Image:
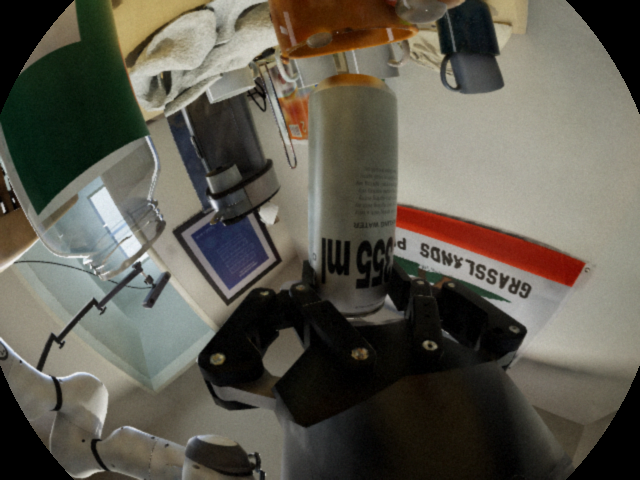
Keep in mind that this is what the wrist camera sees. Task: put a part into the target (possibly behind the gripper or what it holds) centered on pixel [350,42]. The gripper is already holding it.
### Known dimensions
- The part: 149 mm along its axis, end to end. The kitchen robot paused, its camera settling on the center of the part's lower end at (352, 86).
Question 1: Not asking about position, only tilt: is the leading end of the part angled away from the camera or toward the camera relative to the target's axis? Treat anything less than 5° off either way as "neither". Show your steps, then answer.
If it were straight, the part would be seen about 92° from end-on
It's seen about 67° from end-on
Its rear end leans 92 - 67 = 25° toward the camera, so its leading end points away from the camera
Answer: away
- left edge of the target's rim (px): (290, 57)
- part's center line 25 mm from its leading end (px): (353, 121)
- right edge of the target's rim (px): (411, 35)
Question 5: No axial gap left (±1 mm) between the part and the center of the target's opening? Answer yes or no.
no
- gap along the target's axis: 30.3 mm
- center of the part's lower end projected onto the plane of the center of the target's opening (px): (341, 45)
